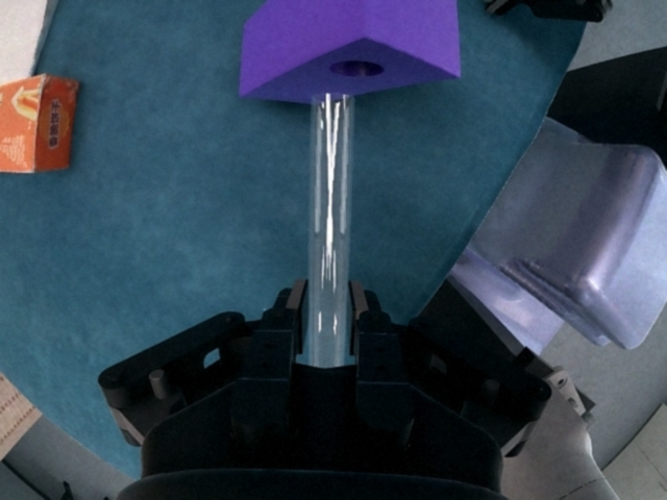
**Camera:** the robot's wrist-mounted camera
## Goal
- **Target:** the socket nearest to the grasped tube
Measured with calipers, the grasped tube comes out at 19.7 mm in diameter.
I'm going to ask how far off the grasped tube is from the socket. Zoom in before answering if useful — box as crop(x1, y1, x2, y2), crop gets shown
crop(200, 10, 440, 250)
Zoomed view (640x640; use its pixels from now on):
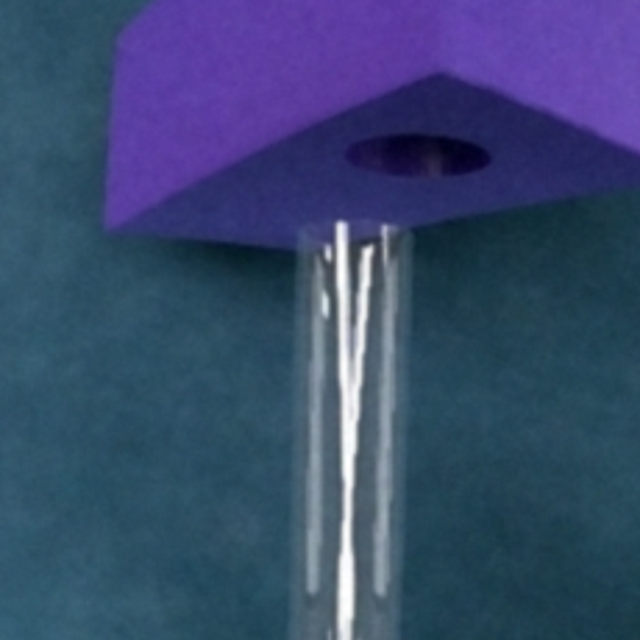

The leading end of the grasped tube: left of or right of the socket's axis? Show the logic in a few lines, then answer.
Leading end at [355, 232], socket at [417, 157]
Gap along the axis ≈ 13.4 mm
Pushed straight in, it lands at [357, 160]
Its miss has a component of 60.2 px left
Scale that way ≈ 5.87 px/mm
Offset = 60.2 / 5.87 = 10.3 mm
So: left

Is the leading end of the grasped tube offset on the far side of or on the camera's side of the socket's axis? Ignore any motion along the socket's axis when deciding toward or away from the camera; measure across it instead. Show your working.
Leading end at [355, 232], socket at [417, 157]
Gap along the axis ≈ 13.4 mm
Pushed straight in, it lands at [357, 160]
Its miss has a component of 4.5 px away from the camera
Scale that way ≈ 1.66 px/mm
Offset = 4.5 / 1.66 = 2.7 mm
So: far side

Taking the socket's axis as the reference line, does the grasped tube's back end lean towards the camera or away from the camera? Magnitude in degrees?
towards, 2°

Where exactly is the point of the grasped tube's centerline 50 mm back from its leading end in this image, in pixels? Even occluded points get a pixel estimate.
[347, 517]

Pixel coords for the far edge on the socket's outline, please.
[414, 176]

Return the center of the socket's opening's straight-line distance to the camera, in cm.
14.8 cm

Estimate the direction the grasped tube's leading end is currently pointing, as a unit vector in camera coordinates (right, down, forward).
[0.03, -0.97, -0.25]

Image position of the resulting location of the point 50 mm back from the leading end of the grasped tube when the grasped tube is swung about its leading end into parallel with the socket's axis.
[348, 516]
